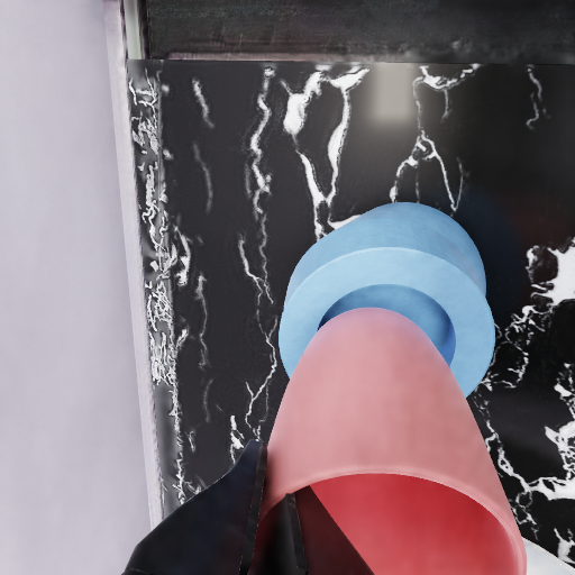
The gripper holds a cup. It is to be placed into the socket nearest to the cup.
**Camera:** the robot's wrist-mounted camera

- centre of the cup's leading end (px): x=369, y=355
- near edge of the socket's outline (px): x=380, y=284
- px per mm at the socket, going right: 2.3
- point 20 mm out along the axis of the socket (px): x=387, y=372
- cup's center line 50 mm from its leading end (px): x=373, y=432
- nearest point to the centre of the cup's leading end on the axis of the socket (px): x=384, y=348

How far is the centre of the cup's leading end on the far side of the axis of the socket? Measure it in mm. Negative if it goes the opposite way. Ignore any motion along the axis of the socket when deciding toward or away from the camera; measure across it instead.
3.2

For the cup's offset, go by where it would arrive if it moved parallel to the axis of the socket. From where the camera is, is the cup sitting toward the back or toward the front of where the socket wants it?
back
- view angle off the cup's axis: 34°
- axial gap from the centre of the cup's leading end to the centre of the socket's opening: 2.4 mm

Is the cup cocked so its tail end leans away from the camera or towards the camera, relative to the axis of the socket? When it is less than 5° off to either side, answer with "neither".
neither

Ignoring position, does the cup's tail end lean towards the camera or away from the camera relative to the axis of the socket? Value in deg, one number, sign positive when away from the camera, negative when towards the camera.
0
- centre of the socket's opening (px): x=384, y=345
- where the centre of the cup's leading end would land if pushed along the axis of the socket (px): x=369, y=352
